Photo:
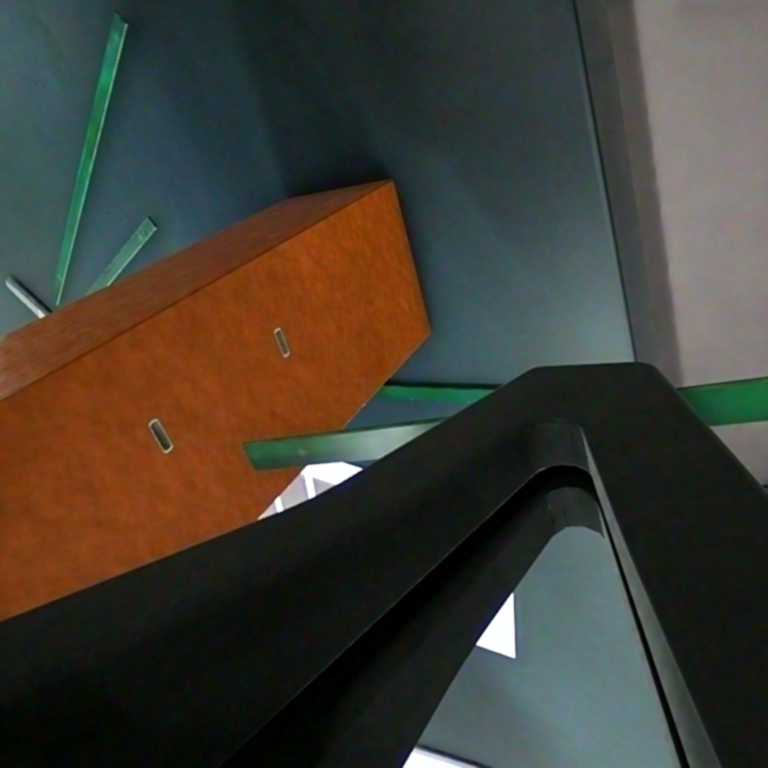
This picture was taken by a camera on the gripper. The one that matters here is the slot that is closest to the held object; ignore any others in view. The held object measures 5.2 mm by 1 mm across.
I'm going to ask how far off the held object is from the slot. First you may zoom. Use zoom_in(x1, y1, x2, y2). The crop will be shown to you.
zoom_in(70, 270, 480, 680)
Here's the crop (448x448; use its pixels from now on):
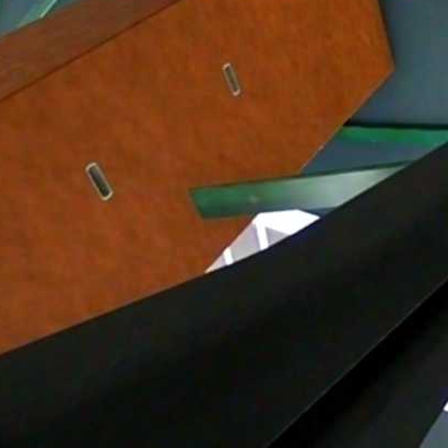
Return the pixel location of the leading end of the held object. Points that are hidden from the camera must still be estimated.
(196, 204)
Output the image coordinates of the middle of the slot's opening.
(99, 181)
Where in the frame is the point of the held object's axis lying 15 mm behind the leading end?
(291, 193)
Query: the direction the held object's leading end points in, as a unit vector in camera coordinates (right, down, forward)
[-0.90, 0.14, 0.40]
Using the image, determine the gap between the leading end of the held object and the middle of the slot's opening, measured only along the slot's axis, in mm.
23
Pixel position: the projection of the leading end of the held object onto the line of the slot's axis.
(197, 199)
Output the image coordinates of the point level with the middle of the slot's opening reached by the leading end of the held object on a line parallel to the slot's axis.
(98, 185)
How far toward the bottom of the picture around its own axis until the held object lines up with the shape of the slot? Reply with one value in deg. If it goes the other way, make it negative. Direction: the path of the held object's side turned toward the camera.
0
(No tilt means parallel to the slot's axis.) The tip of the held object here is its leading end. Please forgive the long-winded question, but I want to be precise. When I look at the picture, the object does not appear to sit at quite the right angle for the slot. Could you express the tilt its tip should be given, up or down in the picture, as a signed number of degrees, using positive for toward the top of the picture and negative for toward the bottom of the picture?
+13°
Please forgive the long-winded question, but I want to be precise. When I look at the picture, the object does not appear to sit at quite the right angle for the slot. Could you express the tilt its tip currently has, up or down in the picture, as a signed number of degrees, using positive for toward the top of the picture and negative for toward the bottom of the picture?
-13°
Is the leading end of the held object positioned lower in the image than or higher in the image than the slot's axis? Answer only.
Lower
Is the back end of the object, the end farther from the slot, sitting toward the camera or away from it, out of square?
Away from it
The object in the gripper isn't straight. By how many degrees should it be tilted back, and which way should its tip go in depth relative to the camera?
7°, tip away from the camera
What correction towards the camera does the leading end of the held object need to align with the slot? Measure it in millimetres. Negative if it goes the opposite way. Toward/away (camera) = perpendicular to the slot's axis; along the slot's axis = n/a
0
